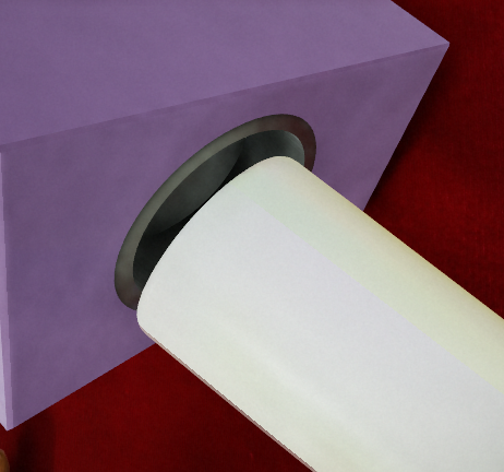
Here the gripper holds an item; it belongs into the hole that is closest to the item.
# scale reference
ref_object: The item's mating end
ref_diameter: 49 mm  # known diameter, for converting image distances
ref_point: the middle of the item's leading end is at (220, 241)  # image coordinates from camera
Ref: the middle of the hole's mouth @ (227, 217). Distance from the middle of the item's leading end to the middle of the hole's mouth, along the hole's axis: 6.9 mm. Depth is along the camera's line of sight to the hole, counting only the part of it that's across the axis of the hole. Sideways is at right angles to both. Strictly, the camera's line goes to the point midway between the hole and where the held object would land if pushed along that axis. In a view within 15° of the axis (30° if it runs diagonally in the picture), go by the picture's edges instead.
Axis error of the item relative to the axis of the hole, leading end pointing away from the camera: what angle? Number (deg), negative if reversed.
-7
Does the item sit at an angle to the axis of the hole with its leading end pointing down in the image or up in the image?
Down
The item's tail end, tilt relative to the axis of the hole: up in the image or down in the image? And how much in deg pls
Up, 5°
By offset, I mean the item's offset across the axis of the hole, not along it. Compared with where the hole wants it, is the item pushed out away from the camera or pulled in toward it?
Pulled in
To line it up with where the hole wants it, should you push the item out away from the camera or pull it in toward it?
Push out
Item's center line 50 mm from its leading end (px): (399, 383)
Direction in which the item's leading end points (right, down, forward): [-0.79, -0.60, 0.10]
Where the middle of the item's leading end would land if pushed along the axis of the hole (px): (200, 222)
